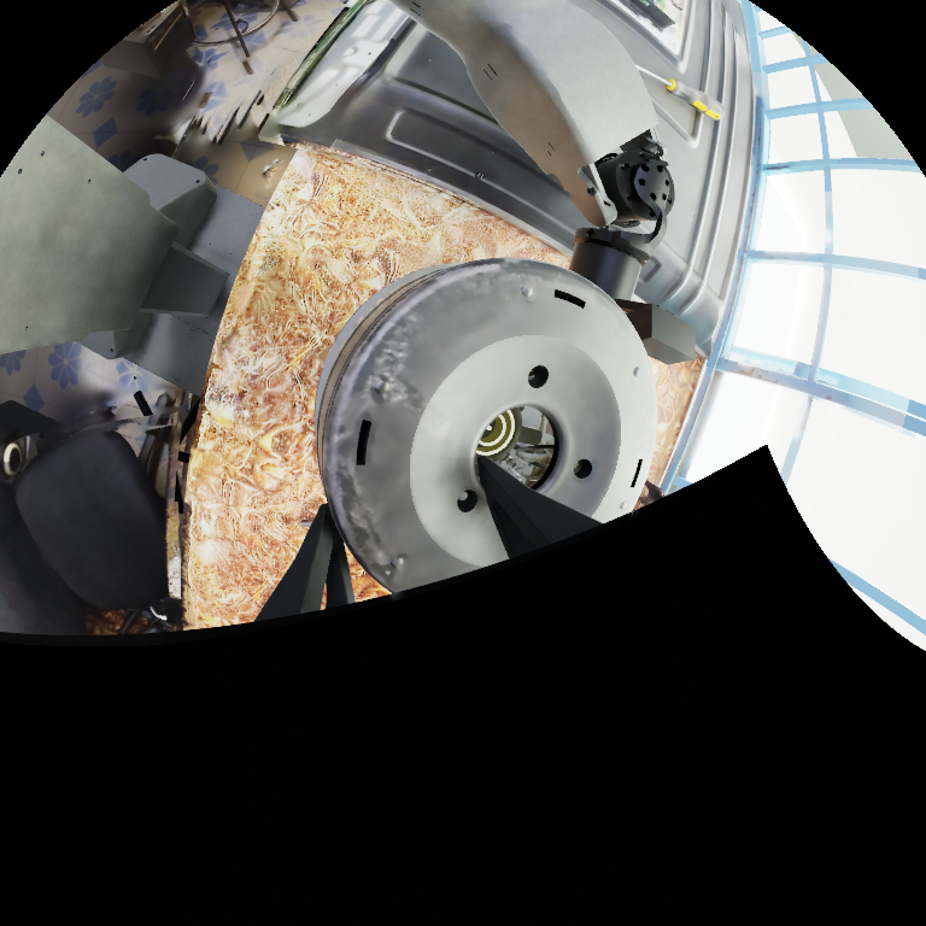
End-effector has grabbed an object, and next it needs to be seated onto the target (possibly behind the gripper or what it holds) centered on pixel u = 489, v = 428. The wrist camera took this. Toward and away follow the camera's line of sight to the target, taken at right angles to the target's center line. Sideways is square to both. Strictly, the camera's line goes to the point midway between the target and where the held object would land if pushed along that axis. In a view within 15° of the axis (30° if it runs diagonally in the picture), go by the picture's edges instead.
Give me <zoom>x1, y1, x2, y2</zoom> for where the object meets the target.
<zoom>170, 160, 730, 720</zoom>
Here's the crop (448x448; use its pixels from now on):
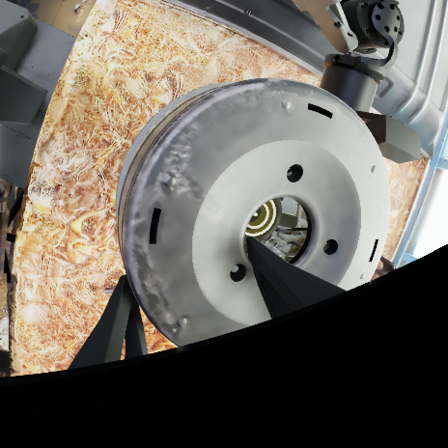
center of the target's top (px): (255, 214)
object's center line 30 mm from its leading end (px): (289, 241)
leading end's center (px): (261, 224)
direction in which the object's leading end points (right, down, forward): [-0.37, -0.32, 0.88]
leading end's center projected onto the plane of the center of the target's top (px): (258, 222)

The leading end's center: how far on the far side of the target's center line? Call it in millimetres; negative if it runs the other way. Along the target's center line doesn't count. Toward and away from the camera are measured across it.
+4.3

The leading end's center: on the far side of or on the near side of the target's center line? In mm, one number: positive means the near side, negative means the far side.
-4.3

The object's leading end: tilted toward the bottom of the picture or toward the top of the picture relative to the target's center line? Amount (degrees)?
down, 1°

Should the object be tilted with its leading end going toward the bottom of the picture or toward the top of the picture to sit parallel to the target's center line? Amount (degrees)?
up, 1°
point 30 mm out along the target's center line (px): (282, 230)

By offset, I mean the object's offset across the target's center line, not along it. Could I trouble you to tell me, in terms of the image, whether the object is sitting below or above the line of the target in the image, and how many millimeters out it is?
Below, 3.0 mm

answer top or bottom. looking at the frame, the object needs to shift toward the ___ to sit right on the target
top
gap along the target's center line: 3.8 mm
